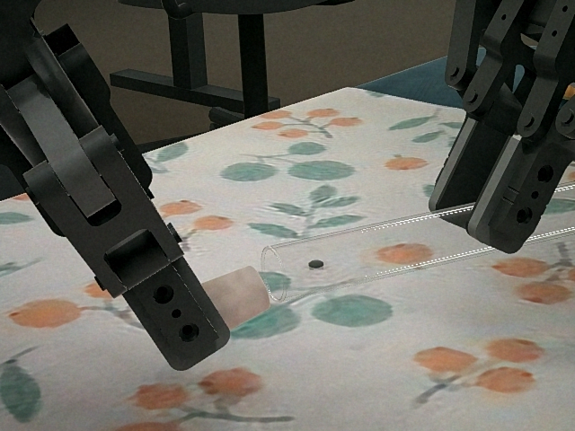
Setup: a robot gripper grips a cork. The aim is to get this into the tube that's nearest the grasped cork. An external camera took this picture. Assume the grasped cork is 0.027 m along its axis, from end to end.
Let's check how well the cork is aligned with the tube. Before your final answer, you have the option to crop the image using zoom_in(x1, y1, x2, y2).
zoom_in(170, 230, 300, 360)
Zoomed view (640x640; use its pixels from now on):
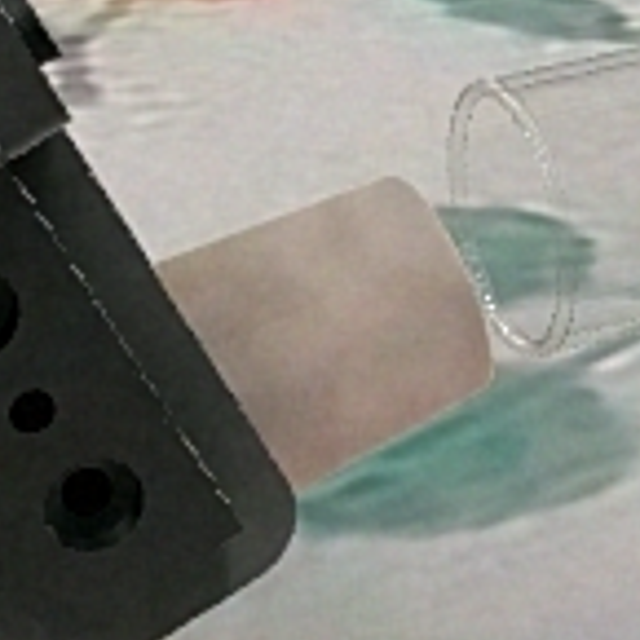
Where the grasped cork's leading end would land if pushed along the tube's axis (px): (540, 257)
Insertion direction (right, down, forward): [0.91, -0.19, 0.38]

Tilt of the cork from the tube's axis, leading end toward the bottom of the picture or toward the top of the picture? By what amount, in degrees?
Up, 12 degrees
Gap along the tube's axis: 7.3 mm
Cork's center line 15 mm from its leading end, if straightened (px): (236, 325)
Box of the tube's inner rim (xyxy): [453, 97, 554, 342]
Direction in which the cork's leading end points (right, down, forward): [0.88, -0.39, 0.28]

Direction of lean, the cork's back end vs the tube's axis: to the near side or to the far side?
Far side
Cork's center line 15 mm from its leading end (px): (245, 370)
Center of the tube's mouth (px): (502, 220)

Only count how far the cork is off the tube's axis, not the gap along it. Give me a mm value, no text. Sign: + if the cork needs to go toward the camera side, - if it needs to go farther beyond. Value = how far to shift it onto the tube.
-5.5

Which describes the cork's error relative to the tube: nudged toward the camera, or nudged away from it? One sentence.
It's nudged toward the camera.
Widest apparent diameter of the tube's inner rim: 251 px
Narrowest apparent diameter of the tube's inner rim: 90 px
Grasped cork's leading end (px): (442, 279)
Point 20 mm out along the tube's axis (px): (233, 280)
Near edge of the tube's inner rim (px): (547, 209)
